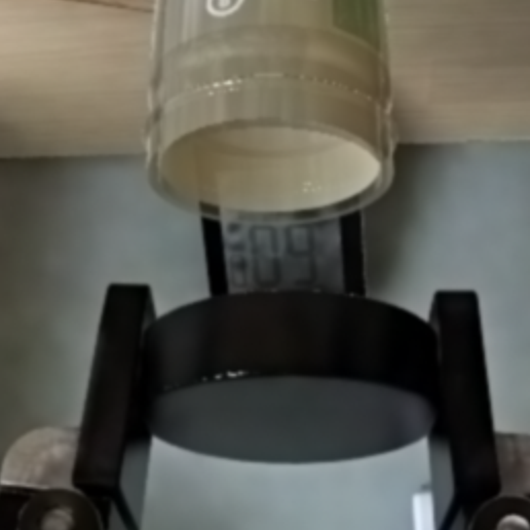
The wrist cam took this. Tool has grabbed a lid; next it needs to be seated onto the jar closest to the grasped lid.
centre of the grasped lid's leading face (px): (290, 353)
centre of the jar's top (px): (269, 180)
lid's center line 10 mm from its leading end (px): (290, 409)
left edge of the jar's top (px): (146, 179)
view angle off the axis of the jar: 66°
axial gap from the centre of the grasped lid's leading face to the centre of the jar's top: 32.9 mm
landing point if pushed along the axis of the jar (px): (288, 176)
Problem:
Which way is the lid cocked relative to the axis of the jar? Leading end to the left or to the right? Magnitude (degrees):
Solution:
1° right
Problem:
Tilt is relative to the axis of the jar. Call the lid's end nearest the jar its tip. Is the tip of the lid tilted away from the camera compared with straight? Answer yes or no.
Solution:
yes
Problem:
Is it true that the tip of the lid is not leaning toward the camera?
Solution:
Yes
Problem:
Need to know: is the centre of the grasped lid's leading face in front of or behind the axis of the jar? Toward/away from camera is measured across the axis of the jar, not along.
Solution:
in front
